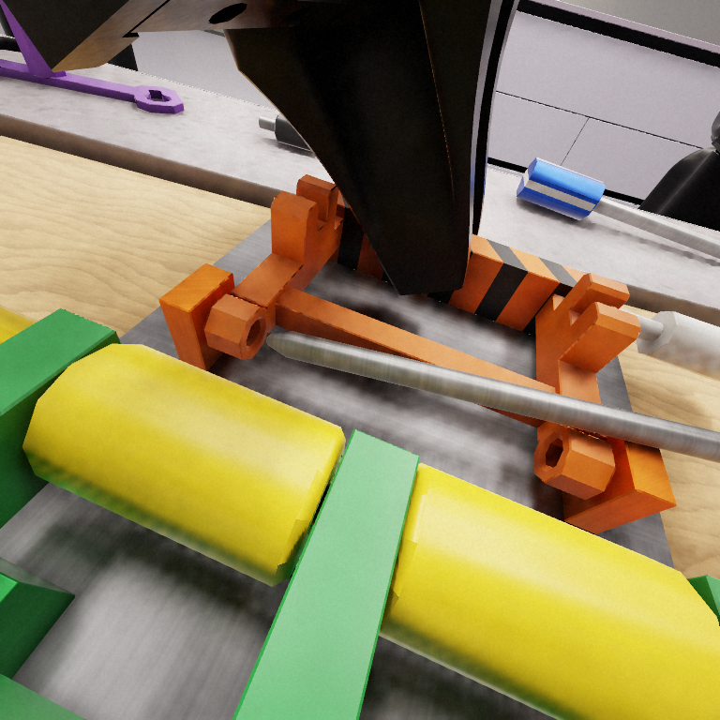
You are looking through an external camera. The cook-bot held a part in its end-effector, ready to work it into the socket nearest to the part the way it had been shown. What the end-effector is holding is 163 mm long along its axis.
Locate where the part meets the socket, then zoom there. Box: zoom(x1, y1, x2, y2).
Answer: zoom(190, 260, 380, 450)
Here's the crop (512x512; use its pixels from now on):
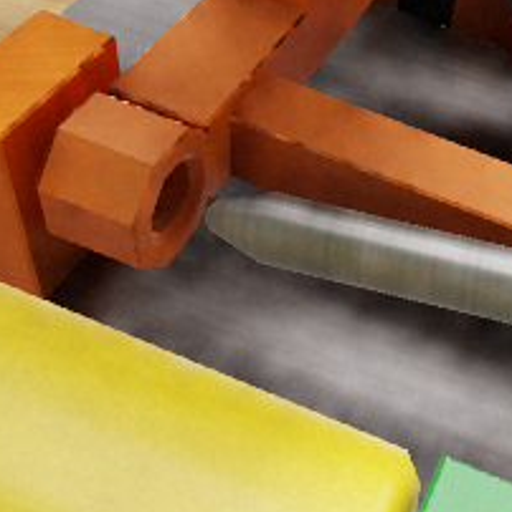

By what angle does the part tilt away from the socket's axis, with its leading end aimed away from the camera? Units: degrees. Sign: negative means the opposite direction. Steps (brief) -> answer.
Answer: If it were straight, the part would be seen about 69° from end-on
It's seen about 69° from end-on
Its tail end leans 69 - 69 = 0°
So: 0

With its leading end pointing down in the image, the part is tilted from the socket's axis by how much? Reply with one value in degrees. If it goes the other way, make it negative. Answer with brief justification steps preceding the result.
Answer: Leading end at [211, 213]
20 mm back along its center line: [443, 269]
If it were straight, that would be at [433, 301]
The difference has a component of 33.5 px up in the image
At about 12.26 px/mm, that's 33.5 / 12.26 = 2.7 mm
Its tail end leans asin(2.7 / 20) = 8° that way, so its leading end points down in the image
So: 8

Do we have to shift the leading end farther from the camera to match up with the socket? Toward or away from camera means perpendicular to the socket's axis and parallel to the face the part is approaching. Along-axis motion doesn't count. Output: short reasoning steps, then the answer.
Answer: Leading end at [211, 213], socket at [177, 200]
Gap along the axis ≈ 4.9 mm
Pushed straight in, it lands at [157, 192]
Its miss has a component of 21.4 px closer to the camera
Scale that way ≈ 4.82 px/mm
Offset = 21.4 / 4.82 = 4.4 mm
So: yes

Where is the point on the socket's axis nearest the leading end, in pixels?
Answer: [228, 220]
